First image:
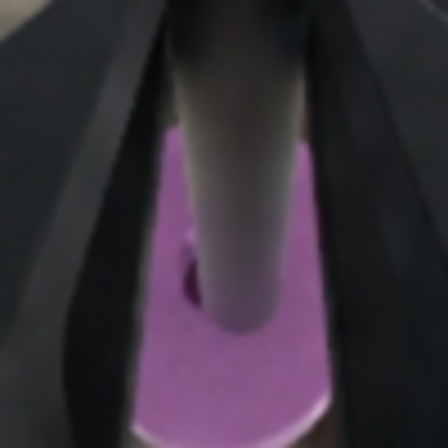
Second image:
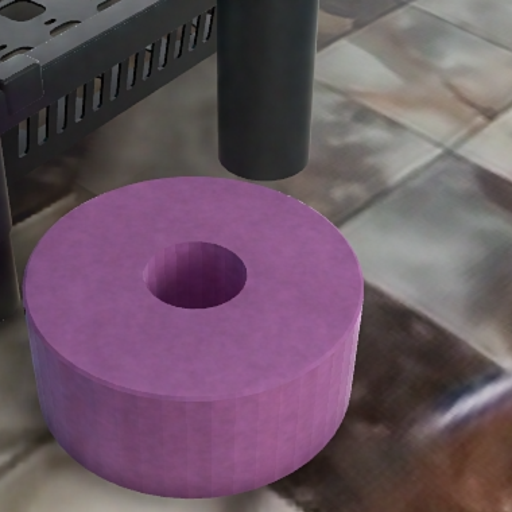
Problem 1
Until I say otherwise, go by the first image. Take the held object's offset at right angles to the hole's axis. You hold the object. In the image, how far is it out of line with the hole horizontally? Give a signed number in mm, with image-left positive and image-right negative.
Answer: -5 mm
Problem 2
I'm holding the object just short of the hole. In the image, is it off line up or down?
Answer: down
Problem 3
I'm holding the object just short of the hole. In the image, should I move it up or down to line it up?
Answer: up
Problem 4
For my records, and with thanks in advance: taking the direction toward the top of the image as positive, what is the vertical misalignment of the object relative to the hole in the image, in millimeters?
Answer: -13 mm
